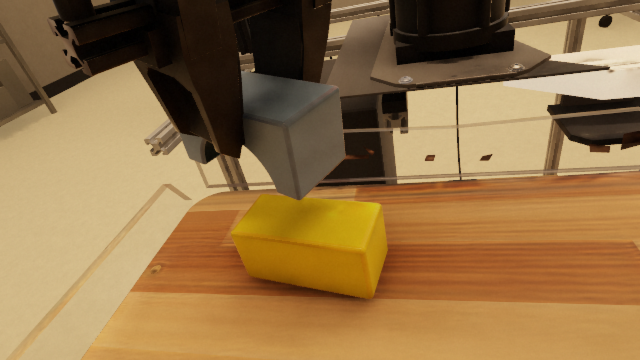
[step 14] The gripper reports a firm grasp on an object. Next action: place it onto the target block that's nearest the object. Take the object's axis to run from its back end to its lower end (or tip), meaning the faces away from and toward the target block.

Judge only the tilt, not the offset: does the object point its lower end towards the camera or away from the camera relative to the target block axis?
Away
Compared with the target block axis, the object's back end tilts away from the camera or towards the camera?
Towards
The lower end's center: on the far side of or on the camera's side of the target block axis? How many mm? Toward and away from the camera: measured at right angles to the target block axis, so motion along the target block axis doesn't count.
9.1 mm to the far side
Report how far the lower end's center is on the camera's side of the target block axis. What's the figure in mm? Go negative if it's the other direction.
-9.1
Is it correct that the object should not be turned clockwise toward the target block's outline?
Yes
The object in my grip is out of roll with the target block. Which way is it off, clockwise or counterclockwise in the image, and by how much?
Clockwise, by 14°.
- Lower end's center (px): [264, 159]
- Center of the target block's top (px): [304, 217]
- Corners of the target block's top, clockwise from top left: [260, 192], [382, 201], [363, 251], [227, 232]
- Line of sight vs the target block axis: 52°
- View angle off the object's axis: 58°
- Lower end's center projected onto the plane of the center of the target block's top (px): [281, 211]
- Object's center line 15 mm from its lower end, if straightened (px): [253, 125]
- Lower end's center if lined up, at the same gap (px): [288, 163]
